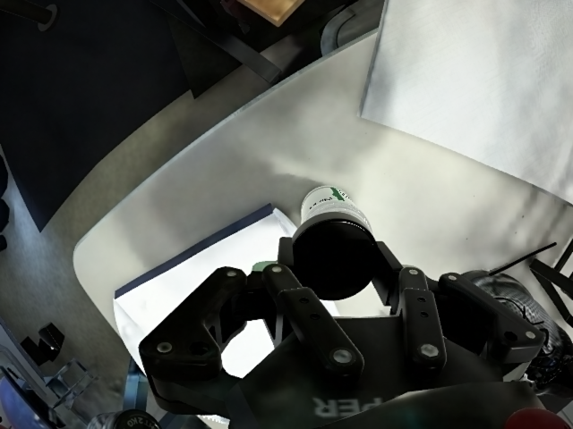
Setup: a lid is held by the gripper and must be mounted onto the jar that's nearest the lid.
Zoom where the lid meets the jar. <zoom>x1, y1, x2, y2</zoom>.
<zoom>260, 170, 410, 320</zoom>
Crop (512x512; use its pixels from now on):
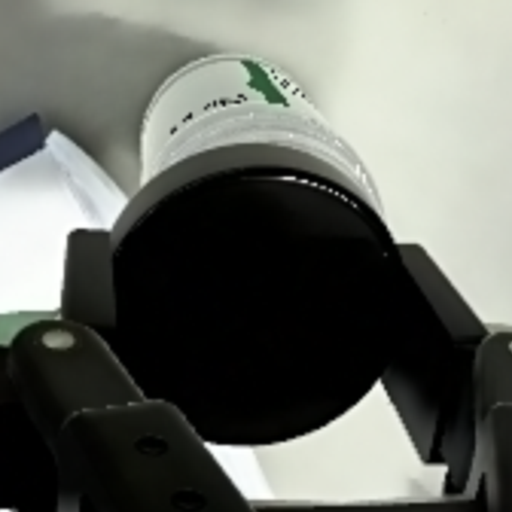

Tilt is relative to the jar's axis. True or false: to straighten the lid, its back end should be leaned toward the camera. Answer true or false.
true

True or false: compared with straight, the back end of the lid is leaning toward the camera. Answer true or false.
false

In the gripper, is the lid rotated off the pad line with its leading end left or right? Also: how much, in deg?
right, 1.6°

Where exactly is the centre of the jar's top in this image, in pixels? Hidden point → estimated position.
(270, 260)

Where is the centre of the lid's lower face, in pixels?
(246, 283)

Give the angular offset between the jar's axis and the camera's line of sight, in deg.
20.3°

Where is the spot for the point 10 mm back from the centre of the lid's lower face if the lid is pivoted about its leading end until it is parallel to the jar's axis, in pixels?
(252, 305)

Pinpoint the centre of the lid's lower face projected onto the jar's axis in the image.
(276, 278)

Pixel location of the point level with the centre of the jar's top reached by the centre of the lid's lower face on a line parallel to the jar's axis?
(242, 266)
